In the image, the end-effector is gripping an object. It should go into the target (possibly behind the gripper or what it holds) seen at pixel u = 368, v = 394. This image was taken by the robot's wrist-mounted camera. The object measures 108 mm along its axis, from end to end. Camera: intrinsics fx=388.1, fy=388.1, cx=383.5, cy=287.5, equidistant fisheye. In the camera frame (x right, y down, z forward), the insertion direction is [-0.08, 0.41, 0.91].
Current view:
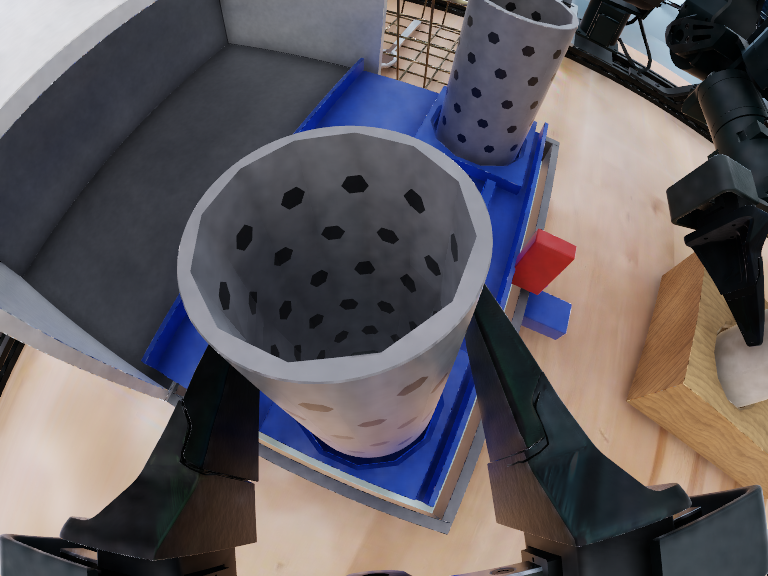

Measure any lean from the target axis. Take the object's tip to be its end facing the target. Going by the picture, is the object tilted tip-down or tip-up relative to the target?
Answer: tip-down
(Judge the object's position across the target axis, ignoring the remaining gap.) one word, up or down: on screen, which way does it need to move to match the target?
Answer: down
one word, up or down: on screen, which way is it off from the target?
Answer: up
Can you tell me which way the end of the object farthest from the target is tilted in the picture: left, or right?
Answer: Left
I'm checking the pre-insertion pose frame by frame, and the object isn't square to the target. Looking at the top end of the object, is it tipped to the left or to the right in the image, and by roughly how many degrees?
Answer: To the left, about 6°
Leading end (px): (368, 389)
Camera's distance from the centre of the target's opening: 17.3 cm
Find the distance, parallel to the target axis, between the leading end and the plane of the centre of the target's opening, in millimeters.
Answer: Unclear when looking along the axis: about 0 to 16 mm. A look from the side would help.
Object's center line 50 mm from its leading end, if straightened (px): (374, 364)
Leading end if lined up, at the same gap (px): (369, 391)
